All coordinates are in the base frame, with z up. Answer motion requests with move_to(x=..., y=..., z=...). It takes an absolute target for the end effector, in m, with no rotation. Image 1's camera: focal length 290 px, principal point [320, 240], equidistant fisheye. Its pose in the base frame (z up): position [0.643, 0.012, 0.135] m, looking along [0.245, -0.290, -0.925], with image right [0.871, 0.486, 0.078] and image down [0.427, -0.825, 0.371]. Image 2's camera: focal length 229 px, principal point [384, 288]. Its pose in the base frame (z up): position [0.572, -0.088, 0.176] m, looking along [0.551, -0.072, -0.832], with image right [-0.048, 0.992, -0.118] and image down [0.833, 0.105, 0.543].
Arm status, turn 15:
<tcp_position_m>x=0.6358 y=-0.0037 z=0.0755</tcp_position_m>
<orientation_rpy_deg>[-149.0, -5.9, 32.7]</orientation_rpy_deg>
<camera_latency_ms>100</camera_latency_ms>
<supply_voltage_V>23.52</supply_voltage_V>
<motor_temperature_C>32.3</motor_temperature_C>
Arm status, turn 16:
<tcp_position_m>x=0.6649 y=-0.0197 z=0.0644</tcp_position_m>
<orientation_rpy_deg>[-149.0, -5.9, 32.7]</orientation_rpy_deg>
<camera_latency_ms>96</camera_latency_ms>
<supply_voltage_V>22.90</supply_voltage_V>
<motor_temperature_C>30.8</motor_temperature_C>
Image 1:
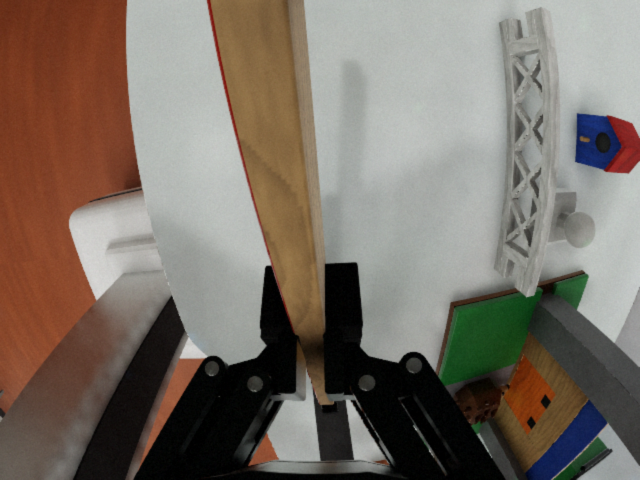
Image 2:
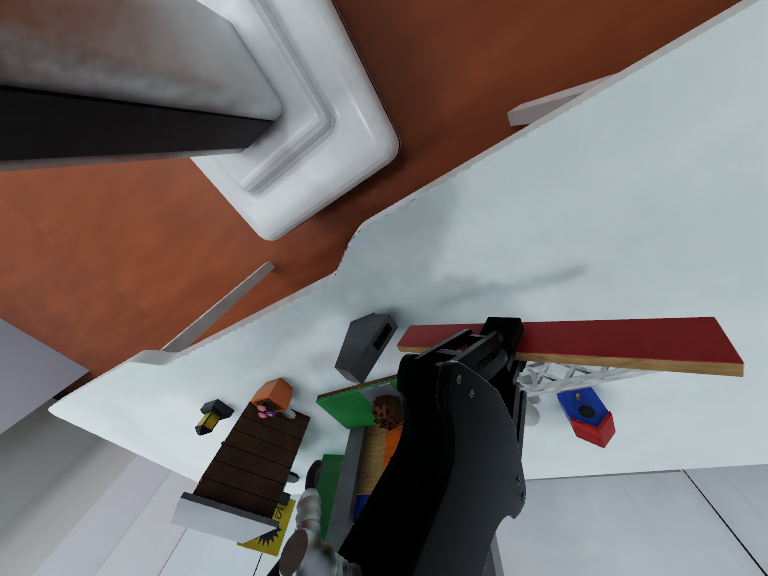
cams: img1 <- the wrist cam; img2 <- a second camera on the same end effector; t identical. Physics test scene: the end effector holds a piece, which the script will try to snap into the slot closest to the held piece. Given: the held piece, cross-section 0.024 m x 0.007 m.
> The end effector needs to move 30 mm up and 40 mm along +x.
move_to(x=0.7049, y=-0.0197, z=0.0944)
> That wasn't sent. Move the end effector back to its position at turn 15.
move_to(x=0.6358, y=-0.0037, z=0.0755)
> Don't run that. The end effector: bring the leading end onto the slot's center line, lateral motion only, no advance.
move_to(x=0.6650, y=-0.0198, z=0.0646)
